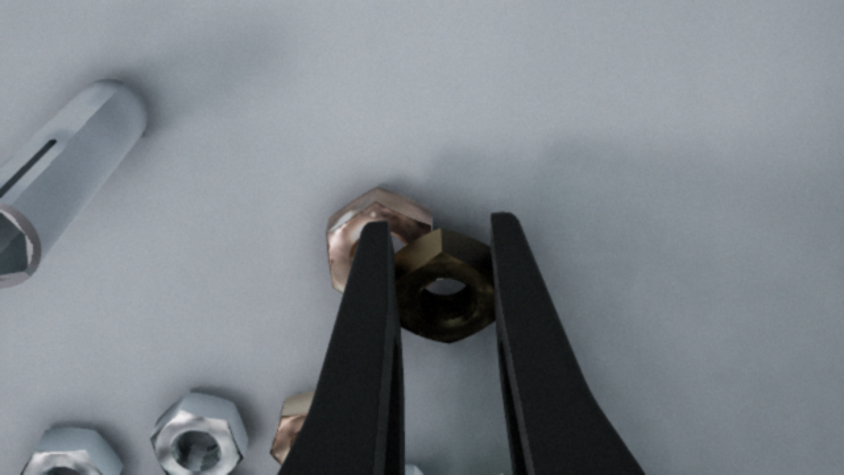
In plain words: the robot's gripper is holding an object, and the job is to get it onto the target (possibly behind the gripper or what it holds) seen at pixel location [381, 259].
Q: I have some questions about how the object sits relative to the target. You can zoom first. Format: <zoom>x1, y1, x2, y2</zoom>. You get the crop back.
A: <zoom>230, 45, 660, 475</zoom>
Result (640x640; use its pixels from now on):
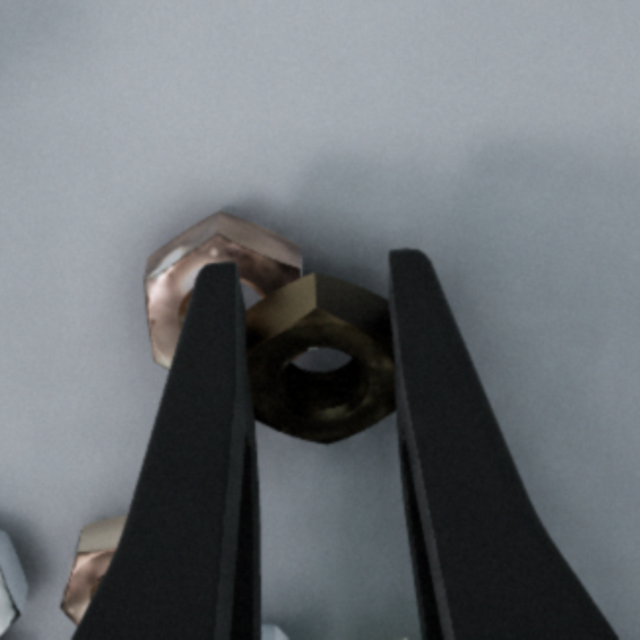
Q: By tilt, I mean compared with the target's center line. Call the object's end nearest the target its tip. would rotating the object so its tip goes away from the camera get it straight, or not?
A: yes
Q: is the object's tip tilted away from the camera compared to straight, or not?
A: no
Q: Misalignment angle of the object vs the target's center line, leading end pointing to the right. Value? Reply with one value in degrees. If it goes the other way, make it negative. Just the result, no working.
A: -0.5
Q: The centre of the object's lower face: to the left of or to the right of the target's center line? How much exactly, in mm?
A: Right, 9.4 mm
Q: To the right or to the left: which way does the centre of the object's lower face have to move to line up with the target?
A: Left
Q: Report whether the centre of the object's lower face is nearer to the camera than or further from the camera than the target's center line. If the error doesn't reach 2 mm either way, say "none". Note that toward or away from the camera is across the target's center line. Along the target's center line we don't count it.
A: none
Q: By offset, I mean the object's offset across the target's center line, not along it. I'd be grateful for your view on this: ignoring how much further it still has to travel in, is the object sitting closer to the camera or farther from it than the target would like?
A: farther
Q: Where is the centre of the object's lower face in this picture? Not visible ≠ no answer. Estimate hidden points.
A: (320, 337)
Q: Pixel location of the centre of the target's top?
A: (226, 319)
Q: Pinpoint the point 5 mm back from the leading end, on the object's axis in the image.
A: (321, 369)
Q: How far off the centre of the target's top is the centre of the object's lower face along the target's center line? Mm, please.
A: 2.5 mm
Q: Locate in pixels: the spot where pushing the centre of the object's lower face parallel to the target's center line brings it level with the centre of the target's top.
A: (319, 326)
